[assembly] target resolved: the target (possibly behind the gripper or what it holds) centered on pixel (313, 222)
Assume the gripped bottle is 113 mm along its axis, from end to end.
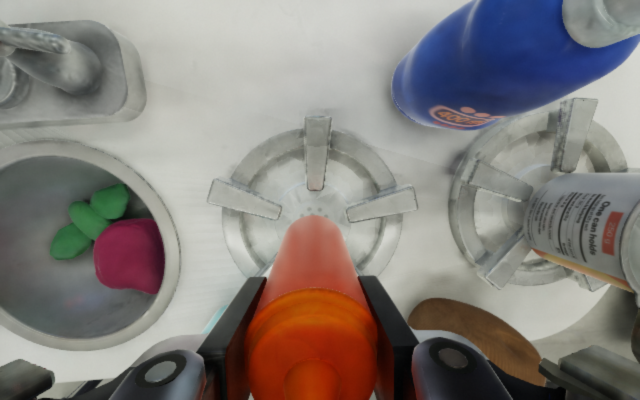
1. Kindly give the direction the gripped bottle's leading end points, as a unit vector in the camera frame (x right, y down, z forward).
[-0.02, -0.13, 0.99]

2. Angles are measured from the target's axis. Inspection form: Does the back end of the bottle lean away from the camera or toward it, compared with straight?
The back end leans 2° toward the camera.

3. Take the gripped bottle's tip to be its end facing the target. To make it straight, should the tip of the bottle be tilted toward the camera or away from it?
The tip should be tilted 2° toward the camera.

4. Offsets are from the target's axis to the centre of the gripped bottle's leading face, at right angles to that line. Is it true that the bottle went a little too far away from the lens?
Yes

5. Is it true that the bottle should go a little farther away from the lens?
No

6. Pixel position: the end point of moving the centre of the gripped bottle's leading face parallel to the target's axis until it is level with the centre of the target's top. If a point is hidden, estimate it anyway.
[313, 229]

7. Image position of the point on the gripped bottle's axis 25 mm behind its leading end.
[313, 260]

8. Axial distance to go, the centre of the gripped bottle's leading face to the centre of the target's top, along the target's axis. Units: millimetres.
Can't tell exactly when looking along the axis: probably 16 to 35 mm. A look from the side would settle it.

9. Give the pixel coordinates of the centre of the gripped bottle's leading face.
[313, 244]

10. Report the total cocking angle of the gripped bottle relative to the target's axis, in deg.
2
